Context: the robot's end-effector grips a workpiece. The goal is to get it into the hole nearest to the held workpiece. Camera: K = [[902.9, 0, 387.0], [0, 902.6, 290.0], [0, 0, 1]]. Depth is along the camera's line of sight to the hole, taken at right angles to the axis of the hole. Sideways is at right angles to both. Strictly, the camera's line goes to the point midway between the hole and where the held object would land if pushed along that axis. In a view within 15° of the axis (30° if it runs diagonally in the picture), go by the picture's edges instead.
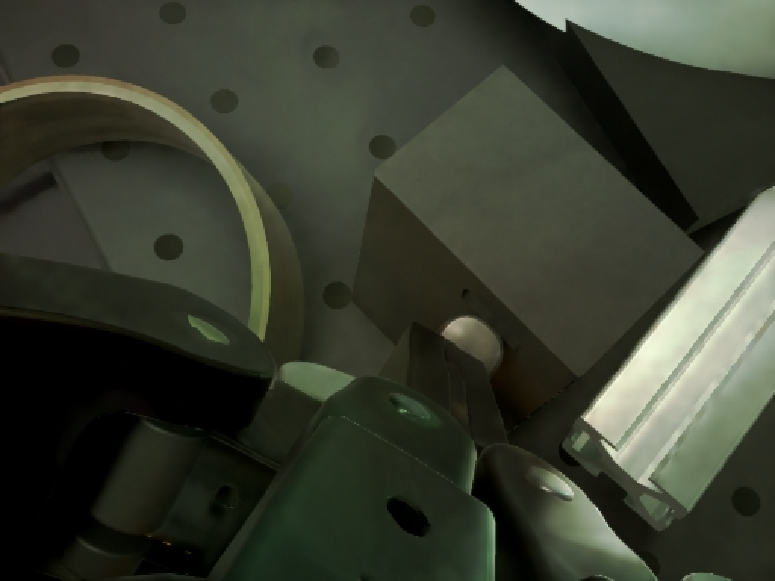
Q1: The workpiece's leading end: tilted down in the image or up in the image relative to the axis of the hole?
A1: up

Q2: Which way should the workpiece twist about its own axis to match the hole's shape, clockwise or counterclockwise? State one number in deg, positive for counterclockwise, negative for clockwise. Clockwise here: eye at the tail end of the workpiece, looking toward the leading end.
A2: 8

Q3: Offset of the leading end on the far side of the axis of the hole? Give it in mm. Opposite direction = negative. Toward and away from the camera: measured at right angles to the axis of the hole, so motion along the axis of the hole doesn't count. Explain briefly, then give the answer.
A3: Leading end at (486, 324), hole at (490, 319)
Gap along the axis ≈ 1.7 mm
Pushed straight in, it lands at (493, 317)
Its miss has a component of 3.9 px closer to the camera
Scale that way ≈ 2.38 px/mm
Offset = 3.9 / 2.38 = 1.6 mm
=> -1.6

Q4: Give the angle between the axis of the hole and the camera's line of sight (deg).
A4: 70

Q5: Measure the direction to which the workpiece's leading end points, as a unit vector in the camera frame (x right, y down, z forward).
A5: [0.59, -0.75, 0.30]

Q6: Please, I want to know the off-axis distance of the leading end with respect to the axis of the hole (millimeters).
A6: 1.6
